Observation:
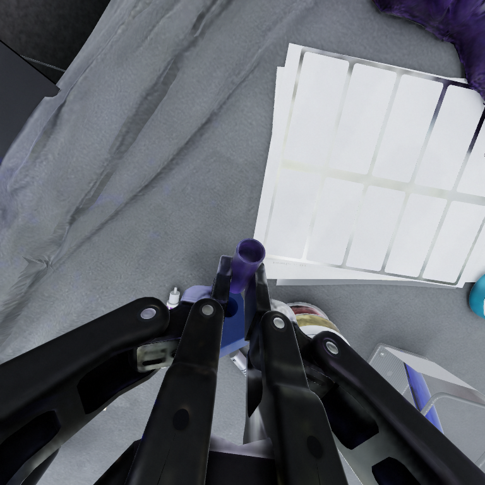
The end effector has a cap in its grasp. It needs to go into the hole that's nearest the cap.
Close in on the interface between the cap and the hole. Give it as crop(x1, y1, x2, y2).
crop(150, 190, 310, 350)
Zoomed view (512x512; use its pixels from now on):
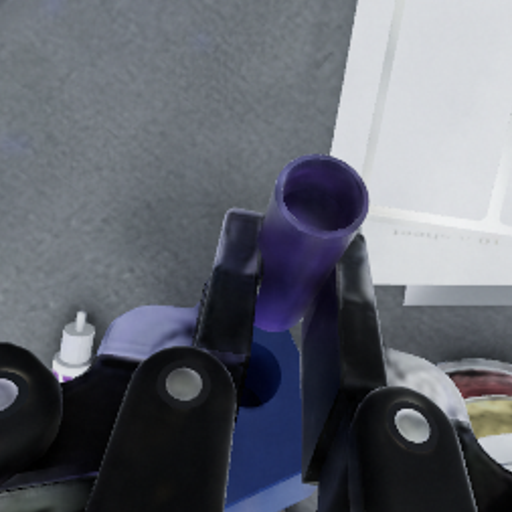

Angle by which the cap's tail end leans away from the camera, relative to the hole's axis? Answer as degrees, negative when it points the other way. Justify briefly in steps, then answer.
If it were straight, the cap would be seen about 32° from end-on
It's seen about 21° from end-on
Its tail end leans 32 - 21 = 11° towards the camera, so its leading end points away from the camera
Answer: -11

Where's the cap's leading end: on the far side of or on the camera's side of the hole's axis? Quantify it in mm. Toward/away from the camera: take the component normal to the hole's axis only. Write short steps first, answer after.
Leading end at [273, 298], hole at [247, 373]
Gap along the axis ≈ 33.1 mm
Pushed straight in, it lands at [250, 365]
Its miss has a component of 8.0 px away from the camera
Scale that way ≈ 3.83 px/mm
Offset = 8.0 / 3.83 = 2.1 mm
Answer: Far side, 2.1 mm

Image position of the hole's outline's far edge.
[258, 343]

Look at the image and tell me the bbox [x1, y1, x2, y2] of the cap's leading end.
[239, 266, 307, 332]

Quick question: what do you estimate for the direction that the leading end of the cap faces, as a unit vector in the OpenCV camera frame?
[-0.19, 0.53, 0.83]

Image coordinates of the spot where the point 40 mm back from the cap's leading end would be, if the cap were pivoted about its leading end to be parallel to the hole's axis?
[317, 169]
